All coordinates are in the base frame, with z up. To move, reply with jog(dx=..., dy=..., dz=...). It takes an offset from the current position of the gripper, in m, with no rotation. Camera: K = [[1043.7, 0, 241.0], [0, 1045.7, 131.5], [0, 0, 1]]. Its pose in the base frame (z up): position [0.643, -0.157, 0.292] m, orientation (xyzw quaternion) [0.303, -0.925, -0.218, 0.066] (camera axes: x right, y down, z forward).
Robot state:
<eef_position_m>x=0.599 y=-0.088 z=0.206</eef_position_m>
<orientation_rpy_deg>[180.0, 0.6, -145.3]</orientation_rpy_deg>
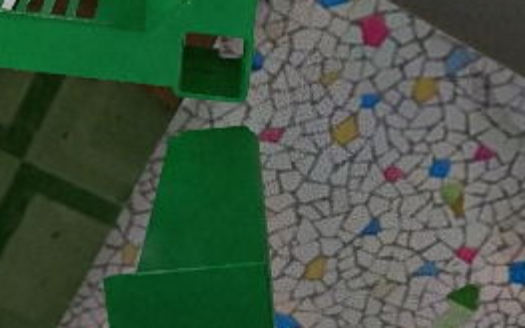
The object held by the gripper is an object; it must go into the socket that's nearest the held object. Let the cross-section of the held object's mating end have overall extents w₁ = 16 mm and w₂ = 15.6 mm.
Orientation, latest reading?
[180.0, 0.6, -145.3]
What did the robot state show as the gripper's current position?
x=0.599 y=-0.088 z=0.206
